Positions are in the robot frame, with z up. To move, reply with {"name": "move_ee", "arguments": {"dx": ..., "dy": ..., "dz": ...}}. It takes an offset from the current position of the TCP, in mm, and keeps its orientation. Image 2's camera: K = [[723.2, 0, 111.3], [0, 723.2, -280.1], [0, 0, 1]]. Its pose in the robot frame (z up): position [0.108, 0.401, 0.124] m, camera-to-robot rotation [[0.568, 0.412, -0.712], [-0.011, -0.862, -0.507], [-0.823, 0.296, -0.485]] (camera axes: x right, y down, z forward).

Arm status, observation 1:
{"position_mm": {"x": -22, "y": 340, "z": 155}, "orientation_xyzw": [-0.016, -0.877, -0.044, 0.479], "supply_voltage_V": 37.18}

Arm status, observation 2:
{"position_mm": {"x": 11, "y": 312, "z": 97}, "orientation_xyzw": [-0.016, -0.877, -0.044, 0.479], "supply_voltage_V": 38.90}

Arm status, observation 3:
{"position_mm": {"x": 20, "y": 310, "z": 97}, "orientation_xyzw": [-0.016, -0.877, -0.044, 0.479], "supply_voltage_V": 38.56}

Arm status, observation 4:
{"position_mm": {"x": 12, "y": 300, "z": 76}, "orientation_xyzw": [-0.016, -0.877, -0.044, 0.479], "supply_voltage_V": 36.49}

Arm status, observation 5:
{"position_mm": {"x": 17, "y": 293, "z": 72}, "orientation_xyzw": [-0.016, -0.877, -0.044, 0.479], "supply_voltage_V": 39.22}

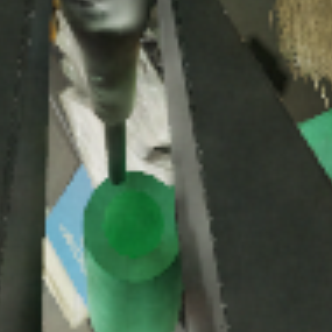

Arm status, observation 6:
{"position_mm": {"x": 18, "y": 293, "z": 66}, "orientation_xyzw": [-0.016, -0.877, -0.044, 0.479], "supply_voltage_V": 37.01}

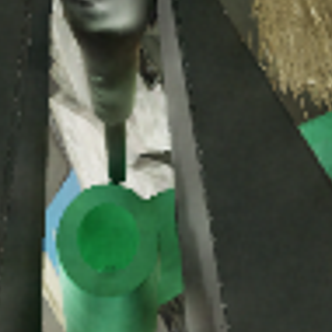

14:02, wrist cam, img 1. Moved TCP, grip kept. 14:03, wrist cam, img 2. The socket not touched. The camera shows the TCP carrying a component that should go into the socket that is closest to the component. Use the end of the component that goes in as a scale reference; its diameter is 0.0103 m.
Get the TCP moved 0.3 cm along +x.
{"name": "move_ee", "arguments": {"dx": 3, "dy": 0, "dz": 0}}

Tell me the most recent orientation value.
[-0.016, -0.877, -0.044, 0.479]

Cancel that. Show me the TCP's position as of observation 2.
{"x": 11, "y": 312, "z": 97}
